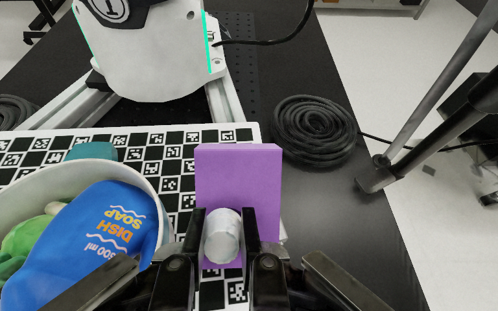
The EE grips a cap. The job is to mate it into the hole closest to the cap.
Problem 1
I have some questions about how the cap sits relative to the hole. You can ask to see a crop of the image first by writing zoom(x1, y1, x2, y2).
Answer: zoom(180, 170, 280, 270)
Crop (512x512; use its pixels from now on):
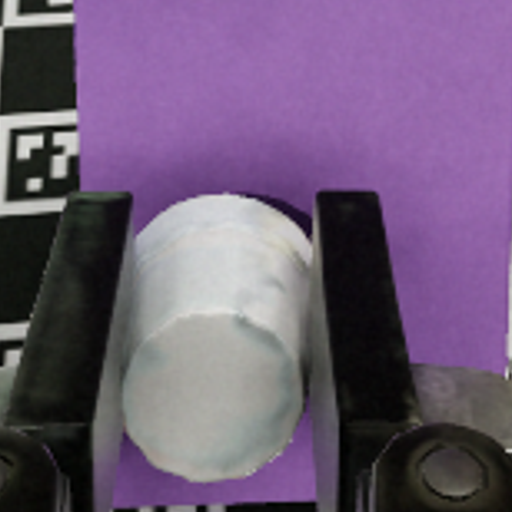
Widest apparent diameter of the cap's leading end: 207 px
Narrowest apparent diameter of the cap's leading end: 195 px
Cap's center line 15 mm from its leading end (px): [216, 353]
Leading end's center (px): [220, 291]
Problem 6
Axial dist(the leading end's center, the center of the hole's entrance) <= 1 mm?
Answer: No
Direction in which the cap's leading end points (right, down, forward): [-0.08, -0.14, 0.99]
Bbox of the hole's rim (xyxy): [135, 193, 346, 390]
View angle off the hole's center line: 28 degrees
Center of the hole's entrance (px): [241, 293]
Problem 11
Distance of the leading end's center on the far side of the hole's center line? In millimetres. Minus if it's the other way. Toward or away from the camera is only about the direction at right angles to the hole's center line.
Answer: -4.3
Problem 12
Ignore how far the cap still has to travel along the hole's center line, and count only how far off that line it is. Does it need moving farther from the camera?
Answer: Yes.
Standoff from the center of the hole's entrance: 7.9 mm
